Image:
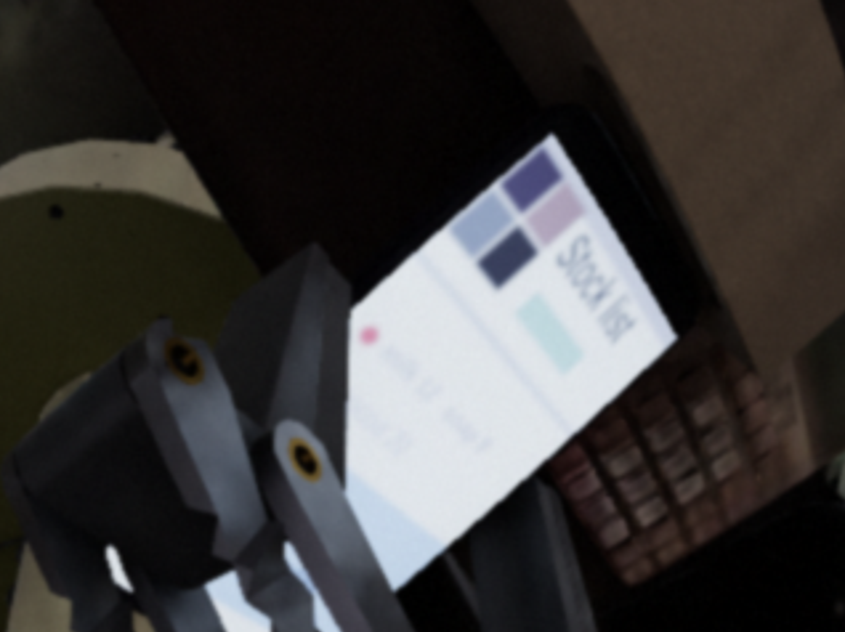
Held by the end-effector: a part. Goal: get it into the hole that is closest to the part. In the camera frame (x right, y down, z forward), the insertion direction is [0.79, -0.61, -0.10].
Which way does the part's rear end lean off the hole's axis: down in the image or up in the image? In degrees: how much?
Down, 4 deg

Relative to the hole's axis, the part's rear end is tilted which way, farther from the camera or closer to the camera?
Closer

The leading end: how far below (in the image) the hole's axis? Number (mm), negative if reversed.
0.0
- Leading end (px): [647, 209]
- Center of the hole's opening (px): [661, 198]
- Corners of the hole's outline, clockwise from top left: [575, 60], [598, 67], [726, 316], [703, 298]
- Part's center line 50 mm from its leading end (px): [491, 349]
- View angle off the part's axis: 71 deg
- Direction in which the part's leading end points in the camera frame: [0.74, -0.67, -0.01]
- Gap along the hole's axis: 2.1 mm
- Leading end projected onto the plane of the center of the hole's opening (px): [654, 204]
